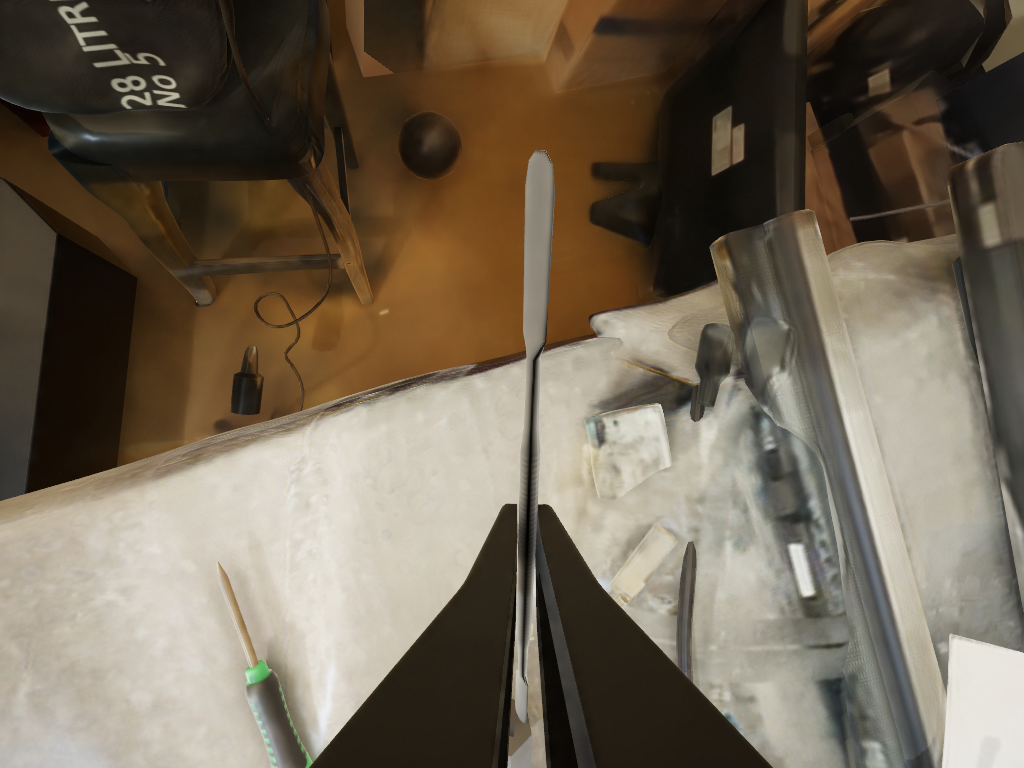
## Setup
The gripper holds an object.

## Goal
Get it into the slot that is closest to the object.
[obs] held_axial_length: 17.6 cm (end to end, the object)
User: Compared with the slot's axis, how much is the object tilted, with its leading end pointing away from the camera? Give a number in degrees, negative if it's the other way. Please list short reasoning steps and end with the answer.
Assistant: Leading end at [520, 719]
50 mm back along its center line: [523, 641]
If it were straight, that would be at [521, 641]
The difference has a component of 0.6 px nearer to the camera
At about 3.53 px/mm, that's 0.6 / 3.53 = 0.2 mm
Its back end leans asin(0.2 / 50) = 0° that way
Final answer: 0
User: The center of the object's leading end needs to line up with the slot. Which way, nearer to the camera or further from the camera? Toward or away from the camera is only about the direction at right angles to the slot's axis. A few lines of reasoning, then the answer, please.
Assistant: Leading end at [520, 719], slot at [505, 724]
Gap along the axis ≈ 0.5 mm
Pushed straight in, it lands at [520, 719]
Its miss has a component of 4.1 px further from the camera
Scale that way ≈ 3.36 px/mm
Offset = 4.1 / 3.36 = 1.2 mm
Final answer: Nearer
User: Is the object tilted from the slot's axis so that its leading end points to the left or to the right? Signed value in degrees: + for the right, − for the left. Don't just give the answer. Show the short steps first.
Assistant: Leading end at [520, 719]
50 mm back along its center line: [523, 641]
If it were straight, that would be at [521, 641]
The difference has a component of 1.7 px to the right
At about 3.48 px/mm, that's 1.7 / 3.48 = 0.5 mm
Its back end leans asin(0.5 / 50) = 1° that way, so its leading end points to the left
Final answer: -1
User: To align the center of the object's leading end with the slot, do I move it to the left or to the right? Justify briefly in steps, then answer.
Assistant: Leading end at [520, 719], slot at [505, 724]
Gap along the axis ≈ 0.5 mm
Pushed straight in, it lands at [520, 719]
Its miss has a component of 14.7 px to the right
Scale that way ≈ 2.89 px/mm
Offset = 14.7 / 2.89 = 5.1 mm
Final answer: Left
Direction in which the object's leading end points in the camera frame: [0.00, 0.84, 0.54]
